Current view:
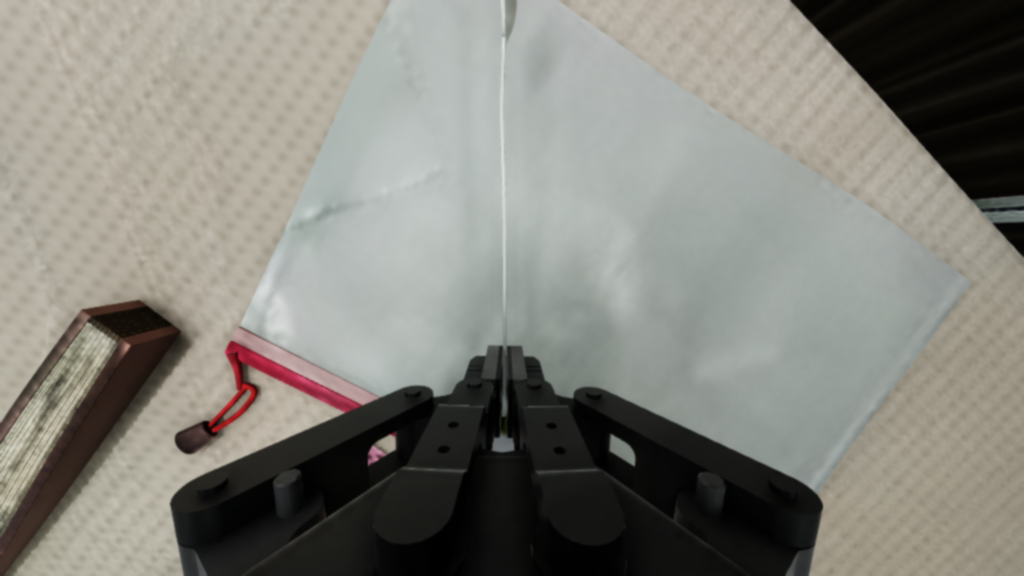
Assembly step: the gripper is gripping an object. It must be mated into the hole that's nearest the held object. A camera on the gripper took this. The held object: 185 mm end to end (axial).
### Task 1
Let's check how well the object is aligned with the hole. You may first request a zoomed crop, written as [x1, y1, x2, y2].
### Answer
[450, 300, 620, 470]
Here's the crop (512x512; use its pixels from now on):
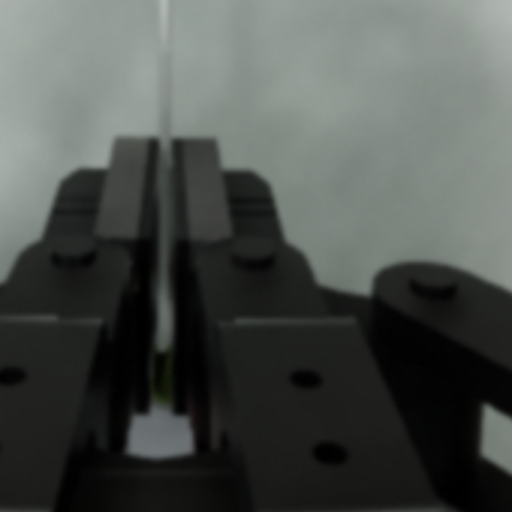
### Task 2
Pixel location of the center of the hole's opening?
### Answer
(160, 370)
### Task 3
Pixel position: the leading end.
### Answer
(162, 347)
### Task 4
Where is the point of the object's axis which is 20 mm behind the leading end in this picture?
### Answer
(162, 222)
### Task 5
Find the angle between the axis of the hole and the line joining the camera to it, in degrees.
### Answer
62.0°
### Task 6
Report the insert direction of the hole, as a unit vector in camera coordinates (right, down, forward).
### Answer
[-0.26, 0.96, 0.13]
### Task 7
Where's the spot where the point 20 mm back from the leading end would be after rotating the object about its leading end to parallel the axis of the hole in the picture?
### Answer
(196, 225)
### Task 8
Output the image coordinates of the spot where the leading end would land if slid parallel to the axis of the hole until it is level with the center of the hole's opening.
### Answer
(158, 362)
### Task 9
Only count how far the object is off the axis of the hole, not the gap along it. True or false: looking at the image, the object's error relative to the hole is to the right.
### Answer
False
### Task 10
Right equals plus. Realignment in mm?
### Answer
0.7 mm
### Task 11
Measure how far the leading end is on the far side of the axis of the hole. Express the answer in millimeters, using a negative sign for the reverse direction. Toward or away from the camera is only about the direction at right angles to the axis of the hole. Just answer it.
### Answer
+2.4
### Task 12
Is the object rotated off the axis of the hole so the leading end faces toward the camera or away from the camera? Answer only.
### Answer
away
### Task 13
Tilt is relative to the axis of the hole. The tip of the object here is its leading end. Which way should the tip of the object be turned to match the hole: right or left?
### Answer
Left
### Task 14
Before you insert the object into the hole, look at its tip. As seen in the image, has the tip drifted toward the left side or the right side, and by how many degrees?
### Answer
The right side, 14.4 degrees
